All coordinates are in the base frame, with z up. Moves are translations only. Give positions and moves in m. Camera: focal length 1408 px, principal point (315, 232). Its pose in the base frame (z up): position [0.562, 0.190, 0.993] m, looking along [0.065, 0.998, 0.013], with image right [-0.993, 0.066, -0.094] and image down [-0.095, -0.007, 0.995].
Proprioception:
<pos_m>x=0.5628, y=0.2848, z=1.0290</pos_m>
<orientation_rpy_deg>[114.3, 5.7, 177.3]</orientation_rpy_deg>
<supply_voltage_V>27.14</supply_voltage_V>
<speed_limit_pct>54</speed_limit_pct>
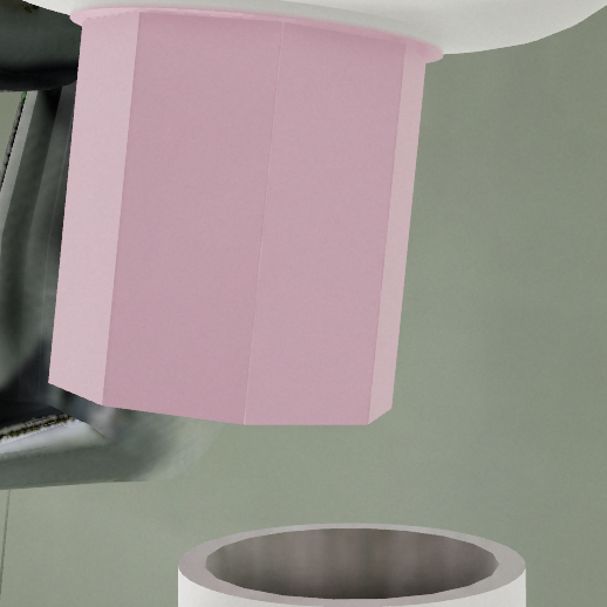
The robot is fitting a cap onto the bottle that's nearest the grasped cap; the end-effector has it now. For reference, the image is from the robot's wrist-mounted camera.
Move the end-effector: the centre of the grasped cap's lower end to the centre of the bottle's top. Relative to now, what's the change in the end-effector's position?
x=0.0073, y=-0.0207, z=-0.0131
